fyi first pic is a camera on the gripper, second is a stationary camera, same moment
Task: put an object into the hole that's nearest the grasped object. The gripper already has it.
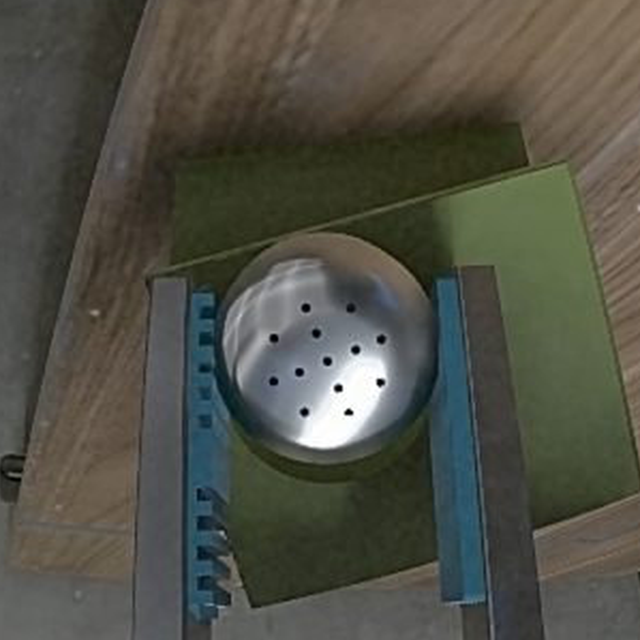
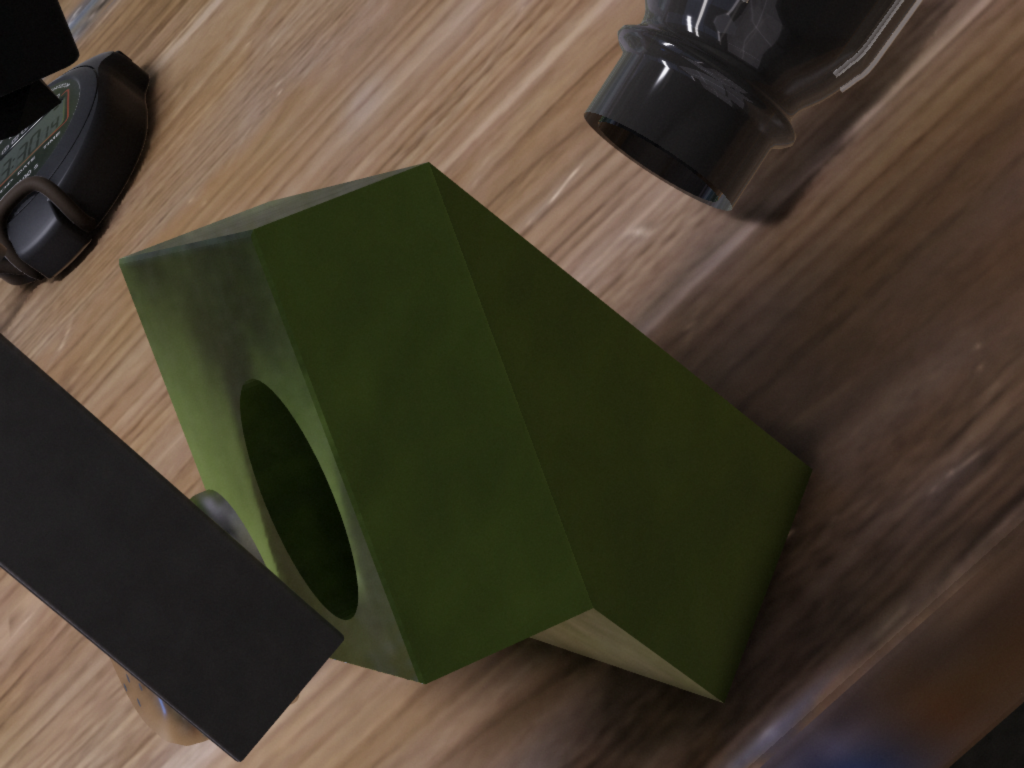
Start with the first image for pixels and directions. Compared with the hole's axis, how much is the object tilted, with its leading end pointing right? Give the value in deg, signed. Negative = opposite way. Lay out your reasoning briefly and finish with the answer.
Leading end at (323, 334)
20 mm back along its center line: (327, 359)
If it were straight, that would be at (326, 357)
The difference has a component of 0.9 px right
At about 7.2 px/mm, that's 0.9 / 7.2 = 0.1 mm
Its rear end leans asin(0.1 / 20) = 0° that way
Final answer: 0
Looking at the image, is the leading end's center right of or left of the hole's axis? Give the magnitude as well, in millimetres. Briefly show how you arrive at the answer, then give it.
Leading end at (323, 334), hole at (328, 383)
Gap along the axis ≈ 11.4 mm
Pushed straight in, it lands at (321, 324)
Its miss has a component of 6.7 px left
Scale that way ≈ 5.62 px/mm
Offset = 6.7 / 5.62 = 1.2 mm
Final answer: Left, 1.2 mm
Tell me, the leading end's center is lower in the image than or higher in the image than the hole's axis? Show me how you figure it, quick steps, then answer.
Leading end at (323, 334), hole at (328, 383)
Gap along the axis ≈ 11.4 mm
Pushed straight in, it lands at (321, 324)
Its miss has a component of 58.8 px up in the image
Scale that way ≈ 5.5 px/mm
Offset = 58.8 / 5.5 = 10.7 mm
Final answer: Higher
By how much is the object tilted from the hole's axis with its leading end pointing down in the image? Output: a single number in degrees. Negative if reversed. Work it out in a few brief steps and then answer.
Leading end at (323, 334)
20 mm back along its center line: (327, 359)
If it were straight, that would be at (326, 357)
The difference has a component of 1.6 px down in the image
At about 7.04 px/mm, that's 1.6 / 7.04 = 0.2 mm
Its rear end leans asin(0.2 / 20) = 1° that way, so its leading end points up in the image
Final answer: -1
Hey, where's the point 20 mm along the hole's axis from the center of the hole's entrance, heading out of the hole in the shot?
(332, 411)
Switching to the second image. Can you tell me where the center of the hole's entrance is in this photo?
(297, 499)
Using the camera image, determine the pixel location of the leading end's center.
(250, 596)
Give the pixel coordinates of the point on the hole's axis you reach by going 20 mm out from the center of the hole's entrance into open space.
(173, 552)
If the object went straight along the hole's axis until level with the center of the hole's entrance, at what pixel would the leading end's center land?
(319, 566)
